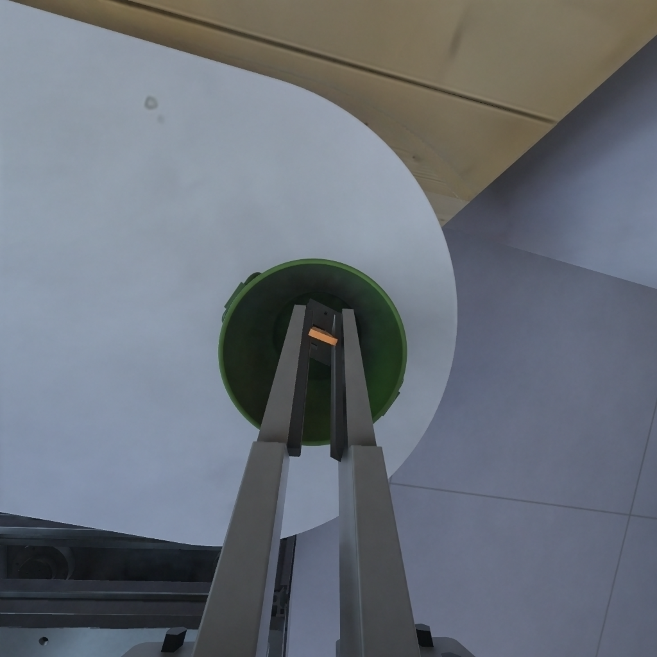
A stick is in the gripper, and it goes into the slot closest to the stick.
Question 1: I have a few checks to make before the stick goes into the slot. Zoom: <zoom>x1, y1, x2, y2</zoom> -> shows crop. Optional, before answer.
<zoom>270, 270, 370, 370</zoom>
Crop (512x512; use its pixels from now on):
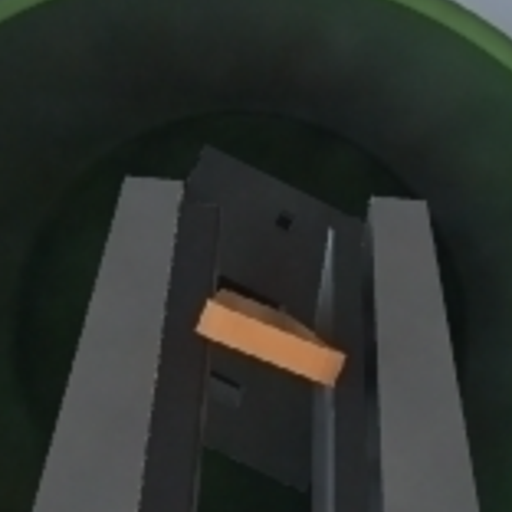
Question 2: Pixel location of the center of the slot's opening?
[246, 301]
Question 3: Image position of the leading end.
[252, 308]
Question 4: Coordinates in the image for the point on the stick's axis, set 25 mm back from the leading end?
[256, 315]
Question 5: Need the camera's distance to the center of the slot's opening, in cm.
13.9 cm
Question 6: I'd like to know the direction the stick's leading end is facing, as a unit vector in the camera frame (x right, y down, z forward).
[-0.06, -0.02, 1.00]
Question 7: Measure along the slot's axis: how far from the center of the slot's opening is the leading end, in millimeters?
Can't tell exactly when looking along the axis: roughly 0 to 14 mm. A look from the side would settle it.
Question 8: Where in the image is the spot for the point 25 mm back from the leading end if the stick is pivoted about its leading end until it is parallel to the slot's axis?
[251, 322]
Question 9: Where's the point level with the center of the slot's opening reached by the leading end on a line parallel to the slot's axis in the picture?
[252, 307]
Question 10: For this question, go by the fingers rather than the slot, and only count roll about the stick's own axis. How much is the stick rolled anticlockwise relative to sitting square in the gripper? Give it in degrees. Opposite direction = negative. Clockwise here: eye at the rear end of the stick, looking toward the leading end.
-18
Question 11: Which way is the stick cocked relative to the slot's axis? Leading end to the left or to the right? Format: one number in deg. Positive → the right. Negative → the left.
-1
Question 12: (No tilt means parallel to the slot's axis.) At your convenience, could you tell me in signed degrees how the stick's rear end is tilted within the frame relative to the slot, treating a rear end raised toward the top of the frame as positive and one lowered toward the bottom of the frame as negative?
+2°
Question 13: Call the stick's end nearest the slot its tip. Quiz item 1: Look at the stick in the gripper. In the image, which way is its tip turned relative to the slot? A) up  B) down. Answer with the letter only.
B
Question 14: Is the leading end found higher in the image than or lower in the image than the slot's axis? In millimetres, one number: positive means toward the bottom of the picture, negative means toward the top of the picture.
0.8
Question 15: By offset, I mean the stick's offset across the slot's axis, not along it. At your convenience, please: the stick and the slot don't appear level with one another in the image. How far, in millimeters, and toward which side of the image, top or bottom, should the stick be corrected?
Toward the top, 0.8 mm
